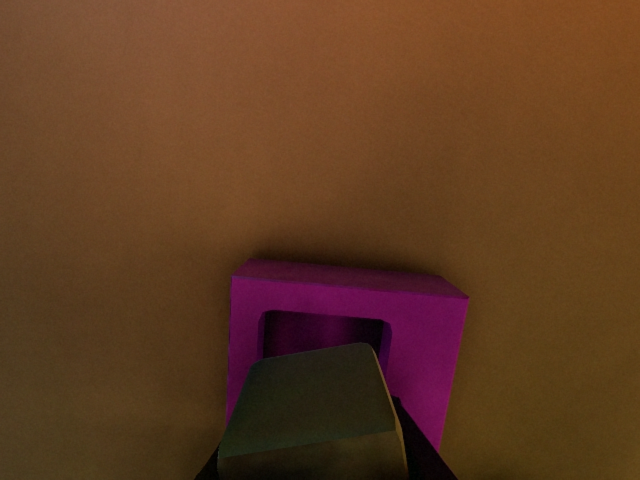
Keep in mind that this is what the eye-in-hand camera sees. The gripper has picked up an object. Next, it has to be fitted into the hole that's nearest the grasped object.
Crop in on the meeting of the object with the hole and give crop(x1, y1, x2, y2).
crop(160, 190, 450, 480)
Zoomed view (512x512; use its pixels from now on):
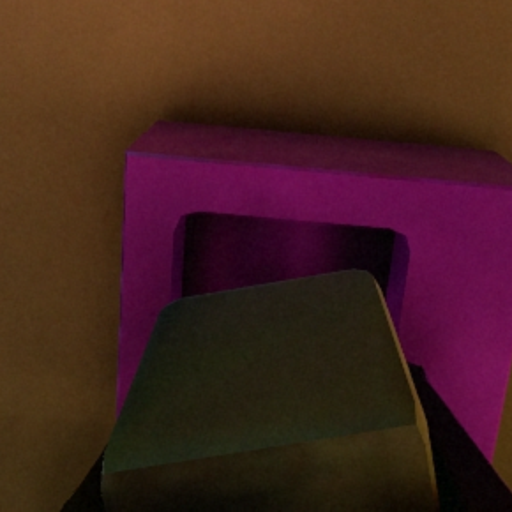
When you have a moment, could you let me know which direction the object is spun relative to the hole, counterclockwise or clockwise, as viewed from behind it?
Counterclockwise
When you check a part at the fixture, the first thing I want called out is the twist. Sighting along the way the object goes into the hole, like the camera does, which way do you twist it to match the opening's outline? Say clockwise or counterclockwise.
clockwise
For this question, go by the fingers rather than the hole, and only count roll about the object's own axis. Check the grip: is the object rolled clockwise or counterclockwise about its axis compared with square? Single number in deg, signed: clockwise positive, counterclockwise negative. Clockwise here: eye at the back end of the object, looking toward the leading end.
-9
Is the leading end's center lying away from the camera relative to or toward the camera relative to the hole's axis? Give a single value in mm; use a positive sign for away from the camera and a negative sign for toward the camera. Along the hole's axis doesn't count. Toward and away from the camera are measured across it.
6.6
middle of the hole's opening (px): [283, 326]
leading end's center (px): [284, 370]
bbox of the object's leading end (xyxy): [164, 262, 398, 469]
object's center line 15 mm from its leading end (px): [285, 440]
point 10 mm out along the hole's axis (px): [283, 364]
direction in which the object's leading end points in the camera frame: [0.00, -0.17, 0.98]
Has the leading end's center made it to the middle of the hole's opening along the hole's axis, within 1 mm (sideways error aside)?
no
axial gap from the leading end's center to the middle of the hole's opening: 3.5 mm
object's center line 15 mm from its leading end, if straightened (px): [284, 440]
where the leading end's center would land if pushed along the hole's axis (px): [284, 356]
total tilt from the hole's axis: 1°
